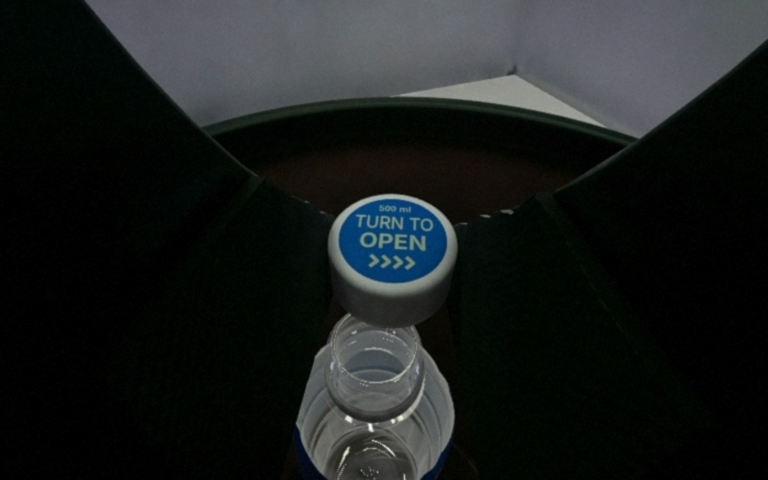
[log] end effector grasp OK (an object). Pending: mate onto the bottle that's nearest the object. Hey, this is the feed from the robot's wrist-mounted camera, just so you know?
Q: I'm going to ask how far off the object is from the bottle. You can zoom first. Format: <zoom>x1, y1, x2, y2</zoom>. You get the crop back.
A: <zoom>250, 170, 520, 440</zoom>
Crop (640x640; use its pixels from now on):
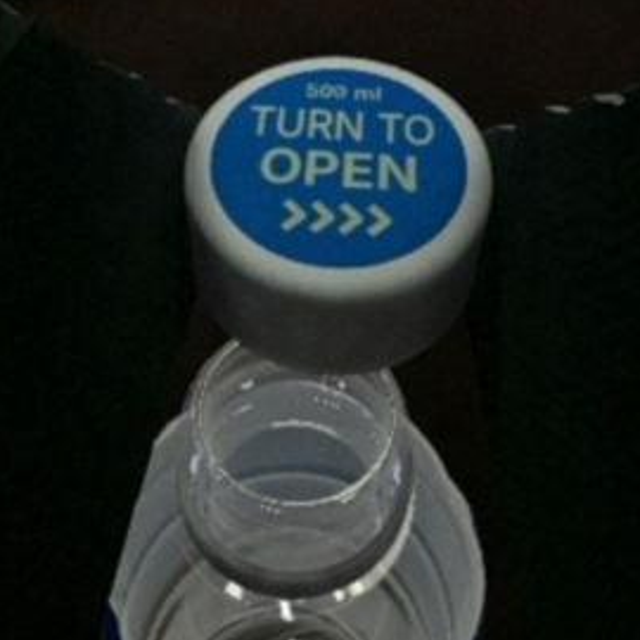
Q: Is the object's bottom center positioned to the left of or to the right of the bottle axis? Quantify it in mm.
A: 3.1 mm right
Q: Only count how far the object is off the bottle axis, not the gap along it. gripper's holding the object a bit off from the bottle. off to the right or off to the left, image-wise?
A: to the right
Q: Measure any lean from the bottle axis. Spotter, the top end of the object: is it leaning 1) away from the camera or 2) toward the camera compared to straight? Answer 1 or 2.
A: 2
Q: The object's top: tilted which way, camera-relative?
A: Toward the camera.
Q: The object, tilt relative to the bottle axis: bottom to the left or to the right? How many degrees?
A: 1° right
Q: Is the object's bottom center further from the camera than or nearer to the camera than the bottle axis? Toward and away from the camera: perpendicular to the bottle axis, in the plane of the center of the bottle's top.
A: Further
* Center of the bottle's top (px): (297, 406)
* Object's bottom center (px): (333, 245)
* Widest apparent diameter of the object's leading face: 284 px
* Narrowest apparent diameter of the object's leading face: 237 px
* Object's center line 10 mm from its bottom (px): (337, 190)
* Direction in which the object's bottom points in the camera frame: [-0.02, 0.63, 0.78]
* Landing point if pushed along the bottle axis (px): (327, 333)
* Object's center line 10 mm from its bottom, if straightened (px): (338, 183)
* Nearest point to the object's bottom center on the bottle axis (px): (300, 321)
